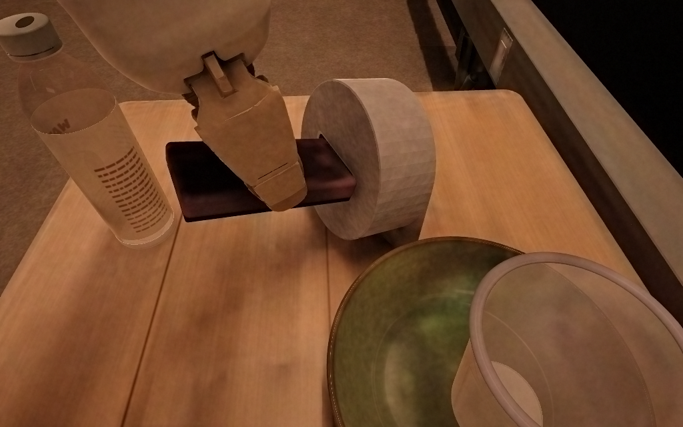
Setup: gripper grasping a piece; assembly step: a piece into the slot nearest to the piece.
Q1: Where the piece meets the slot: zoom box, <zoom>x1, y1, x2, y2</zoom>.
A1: <zoom>140, 0, 440, 300</zoom>
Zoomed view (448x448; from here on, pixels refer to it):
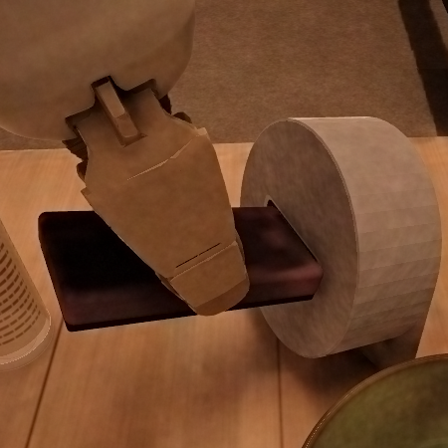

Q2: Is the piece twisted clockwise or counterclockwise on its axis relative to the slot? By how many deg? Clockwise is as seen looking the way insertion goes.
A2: Clockwise, 0.4°

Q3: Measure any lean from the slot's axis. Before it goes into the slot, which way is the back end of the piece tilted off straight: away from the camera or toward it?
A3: The back end is tilted 3.5° toward the camera.

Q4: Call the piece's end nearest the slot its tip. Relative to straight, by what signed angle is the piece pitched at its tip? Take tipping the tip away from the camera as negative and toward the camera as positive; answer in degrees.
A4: -3.5°

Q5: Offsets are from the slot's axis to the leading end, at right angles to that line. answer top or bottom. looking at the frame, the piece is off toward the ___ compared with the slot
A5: bottom

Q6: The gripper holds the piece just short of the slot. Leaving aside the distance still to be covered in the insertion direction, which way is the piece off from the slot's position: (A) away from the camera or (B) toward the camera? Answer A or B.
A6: B

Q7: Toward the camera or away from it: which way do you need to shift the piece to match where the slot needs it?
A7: Away

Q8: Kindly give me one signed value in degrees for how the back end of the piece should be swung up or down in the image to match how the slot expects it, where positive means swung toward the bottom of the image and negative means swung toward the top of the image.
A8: +3.7°
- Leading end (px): [295, 251]
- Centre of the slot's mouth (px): [288, 243]
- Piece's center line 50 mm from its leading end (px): [214, 257]
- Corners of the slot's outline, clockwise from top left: [268, 196], [319, 263], [309, 293], [262, 226]
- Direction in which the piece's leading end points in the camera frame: [0.84, -0.13, 0.53]
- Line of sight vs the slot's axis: 61.6°
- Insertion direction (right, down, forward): [0.86, -0.19, 0.47]
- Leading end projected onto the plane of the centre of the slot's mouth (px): [297, 250]
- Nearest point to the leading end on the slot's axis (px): [286, 243]
